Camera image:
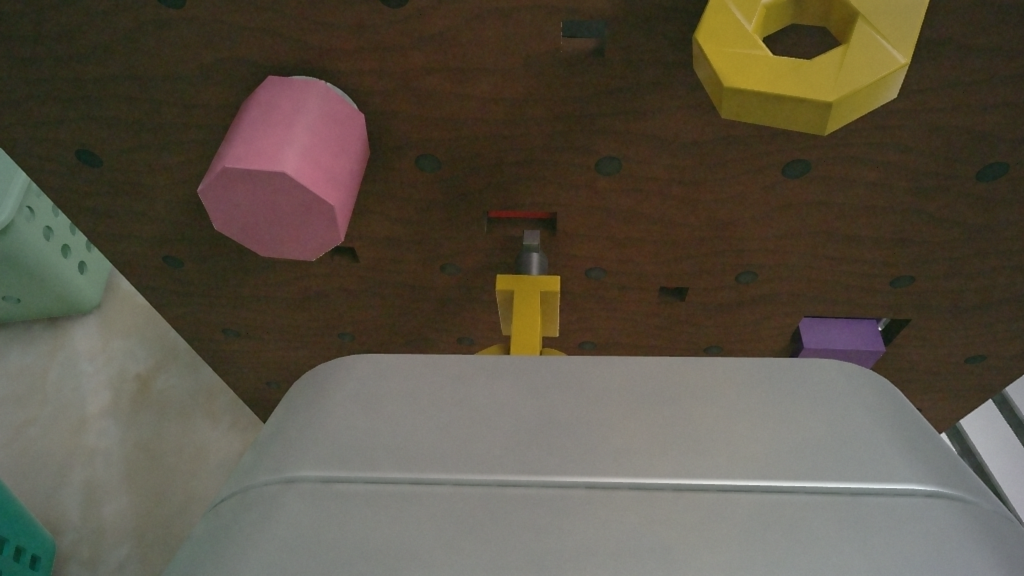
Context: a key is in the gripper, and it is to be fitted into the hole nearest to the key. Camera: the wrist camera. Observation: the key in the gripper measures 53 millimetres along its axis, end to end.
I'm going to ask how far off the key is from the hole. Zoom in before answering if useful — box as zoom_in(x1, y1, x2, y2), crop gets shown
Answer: zoom_in(430, 170, 630, 370)
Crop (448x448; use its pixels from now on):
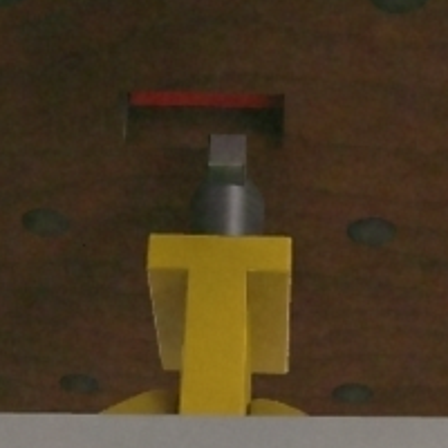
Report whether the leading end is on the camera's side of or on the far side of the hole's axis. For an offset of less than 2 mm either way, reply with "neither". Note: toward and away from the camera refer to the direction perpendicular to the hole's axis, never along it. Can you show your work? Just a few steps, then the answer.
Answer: Leading end at (228, 173), hole at (202, 120)
Gap along the axis ≈ 4.3 mm
Pushed straight in, it lands at (230, 143)
Its miss has a component of 21.8 px away from the camera
Scale that way ≈ 5.75 px/mm
Offset = 21.8 / 5.75 = 3.8 mm
Final answer: Far side
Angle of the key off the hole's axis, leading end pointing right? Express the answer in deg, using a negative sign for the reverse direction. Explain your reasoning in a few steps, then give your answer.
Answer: Leading end at (228, 173)
20 mm back along its center line: (220, 335)
If it were straight, that would be at (219, 326)
The difference has a component of 2.1 px right
At about 9.65 px/mm, that's 2.1 / 9.65 = 0.2 mm
Its back end leans asin(0.2 / 20) = 1° that way, so its leading end points left
Final answer: -1
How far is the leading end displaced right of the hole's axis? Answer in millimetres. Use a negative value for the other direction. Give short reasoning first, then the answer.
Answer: Leading end at (228, 173), hole at (202, 120)
Gap along the axis ≈ 4.3 mm
Pushed straight in, it lands at (230, 143)
Its miss has a component of 29.7 px right
Scale that way ≈ 8.95 px/mm
Offset = 29.7 / 8.95 = 3.3 mm
Final answer: +3.3
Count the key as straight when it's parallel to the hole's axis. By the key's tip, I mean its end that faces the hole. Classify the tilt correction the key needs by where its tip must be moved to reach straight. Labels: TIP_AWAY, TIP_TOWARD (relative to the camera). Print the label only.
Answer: TIP_AWAY
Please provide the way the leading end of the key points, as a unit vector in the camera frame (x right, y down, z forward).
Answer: [0.06, -0.87, 0.48]
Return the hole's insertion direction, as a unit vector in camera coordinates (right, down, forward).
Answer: [0.06, -0.82, 0.56]
